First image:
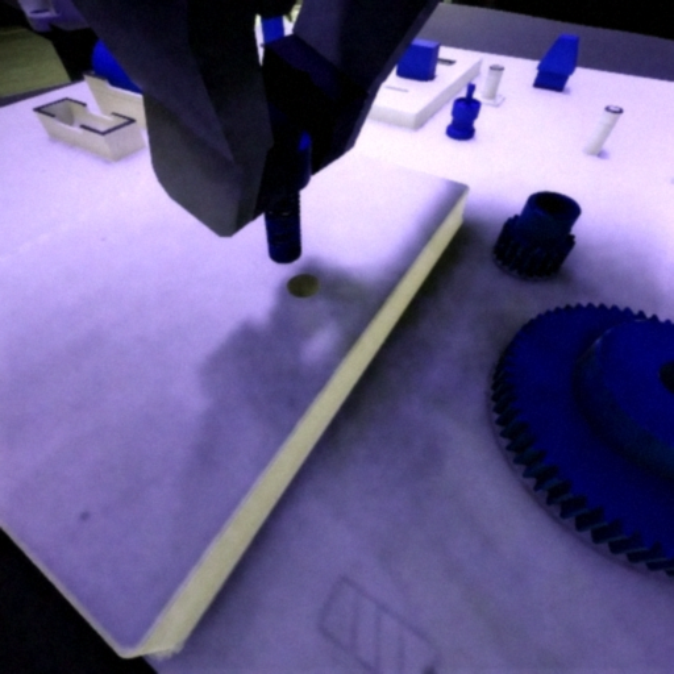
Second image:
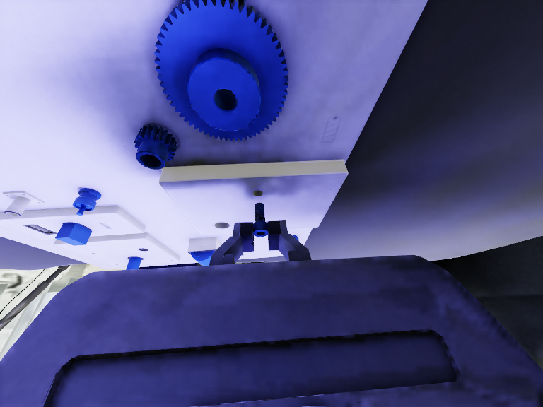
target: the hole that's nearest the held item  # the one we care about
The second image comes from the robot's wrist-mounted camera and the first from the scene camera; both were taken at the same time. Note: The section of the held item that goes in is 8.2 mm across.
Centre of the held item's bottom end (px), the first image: (285, 254)
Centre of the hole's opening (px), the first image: (303, 285)
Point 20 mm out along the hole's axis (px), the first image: (297, 220)
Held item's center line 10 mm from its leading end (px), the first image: (282, 220)
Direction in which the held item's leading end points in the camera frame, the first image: [-0.06, 0.59, 0.81]
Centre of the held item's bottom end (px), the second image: (259, 204)
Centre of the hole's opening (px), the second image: (257, 193)
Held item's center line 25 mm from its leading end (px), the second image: (260, 230)
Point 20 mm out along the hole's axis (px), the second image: (259, 213)
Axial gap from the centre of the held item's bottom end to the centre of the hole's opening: 9.2 mm
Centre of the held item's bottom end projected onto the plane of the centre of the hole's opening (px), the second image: (258, 196)
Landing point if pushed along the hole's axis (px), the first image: (289, 280)
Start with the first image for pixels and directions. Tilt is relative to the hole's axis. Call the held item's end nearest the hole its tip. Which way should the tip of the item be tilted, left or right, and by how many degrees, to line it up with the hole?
Right, 3 degrees
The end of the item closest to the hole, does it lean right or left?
It leans left.
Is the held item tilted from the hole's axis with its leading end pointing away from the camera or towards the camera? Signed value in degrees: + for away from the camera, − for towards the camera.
2
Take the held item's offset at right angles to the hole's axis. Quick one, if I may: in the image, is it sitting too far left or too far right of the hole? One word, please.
left
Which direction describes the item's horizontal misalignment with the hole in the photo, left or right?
Left
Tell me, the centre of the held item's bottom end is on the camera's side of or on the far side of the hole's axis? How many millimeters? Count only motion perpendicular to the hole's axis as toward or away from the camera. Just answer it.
Far side, 2.4 mm
